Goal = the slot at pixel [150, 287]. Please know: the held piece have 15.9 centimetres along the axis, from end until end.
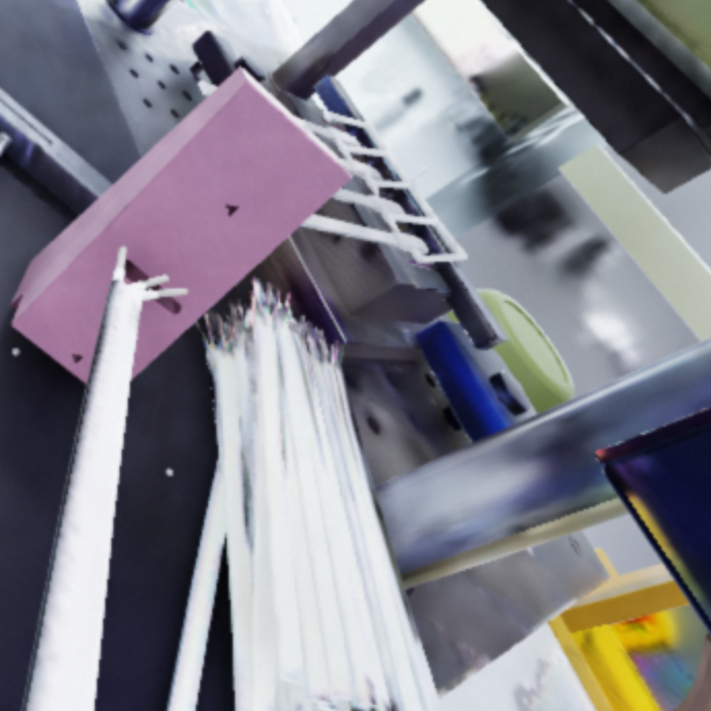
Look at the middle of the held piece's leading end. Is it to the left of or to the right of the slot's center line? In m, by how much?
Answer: 0.0010 m right
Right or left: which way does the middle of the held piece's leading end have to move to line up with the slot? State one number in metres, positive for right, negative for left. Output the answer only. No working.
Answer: -0.0010
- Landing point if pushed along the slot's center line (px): [155, 239]
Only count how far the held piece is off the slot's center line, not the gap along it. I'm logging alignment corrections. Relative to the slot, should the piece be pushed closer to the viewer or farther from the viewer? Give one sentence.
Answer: It should be pushed farther from the viewer.
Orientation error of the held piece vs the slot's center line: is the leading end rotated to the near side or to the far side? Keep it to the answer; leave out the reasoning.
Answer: Near side
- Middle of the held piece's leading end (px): [154, 270]
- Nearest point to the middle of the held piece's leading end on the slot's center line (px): [148, 322]
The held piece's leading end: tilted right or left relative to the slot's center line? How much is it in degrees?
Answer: 1° right
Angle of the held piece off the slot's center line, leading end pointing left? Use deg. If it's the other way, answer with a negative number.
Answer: -1
